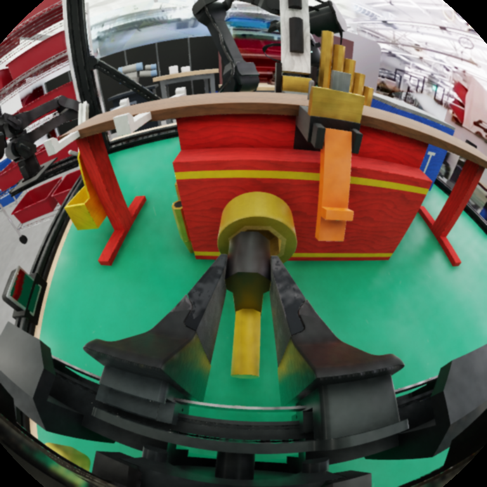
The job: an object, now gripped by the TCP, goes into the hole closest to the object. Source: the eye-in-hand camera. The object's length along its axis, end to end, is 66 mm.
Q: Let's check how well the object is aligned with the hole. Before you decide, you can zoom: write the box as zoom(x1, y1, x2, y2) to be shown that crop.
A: zoom(160, 190, 350, 380)
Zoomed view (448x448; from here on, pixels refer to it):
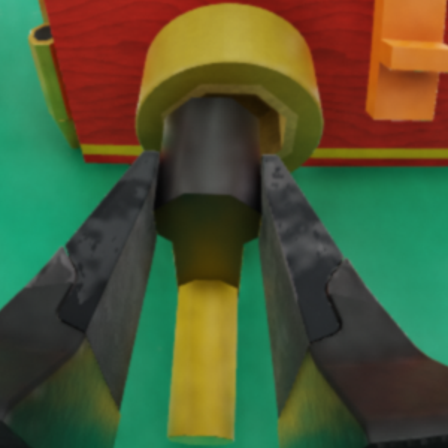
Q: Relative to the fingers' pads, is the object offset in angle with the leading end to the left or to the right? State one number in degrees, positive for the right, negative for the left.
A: -0.2
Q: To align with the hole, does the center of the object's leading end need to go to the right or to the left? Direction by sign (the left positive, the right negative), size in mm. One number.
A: -4.2
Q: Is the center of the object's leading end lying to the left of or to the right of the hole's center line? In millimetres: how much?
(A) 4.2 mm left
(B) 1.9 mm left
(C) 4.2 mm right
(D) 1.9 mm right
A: A
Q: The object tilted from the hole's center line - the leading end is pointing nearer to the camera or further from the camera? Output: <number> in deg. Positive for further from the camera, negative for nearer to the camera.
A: +0.4
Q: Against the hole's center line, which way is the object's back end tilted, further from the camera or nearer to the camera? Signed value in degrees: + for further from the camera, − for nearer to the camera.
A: -0.4
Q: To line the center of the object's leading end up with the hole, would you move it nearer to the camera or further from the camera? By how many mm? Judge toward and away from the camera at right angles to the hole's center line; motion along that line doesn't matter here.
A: further, 4.1 mm
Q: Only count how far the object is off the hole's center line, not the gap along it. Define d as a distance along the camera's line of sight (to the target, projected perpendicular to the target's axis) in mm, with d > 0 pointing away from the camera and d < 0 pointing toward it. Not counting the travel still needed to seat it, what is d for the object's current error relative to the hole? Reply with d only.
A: -4.1
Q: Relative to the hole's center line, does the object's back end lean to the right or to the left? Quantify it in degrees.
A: left, 0.8 degrees
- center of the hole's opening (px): (229, 134)
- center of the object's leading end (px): (212, 130)
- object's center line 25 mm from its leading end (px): (207, 217)
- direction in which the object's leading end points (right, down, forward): [0.05, -0.72, 0.69]
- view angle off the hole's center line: 47.6 degrees
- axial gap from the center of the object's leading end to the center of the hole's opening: 2.7 mm
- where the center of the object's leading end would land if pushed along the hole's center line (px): (212, 122)
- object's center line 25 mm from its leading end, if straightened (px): (209, 218)
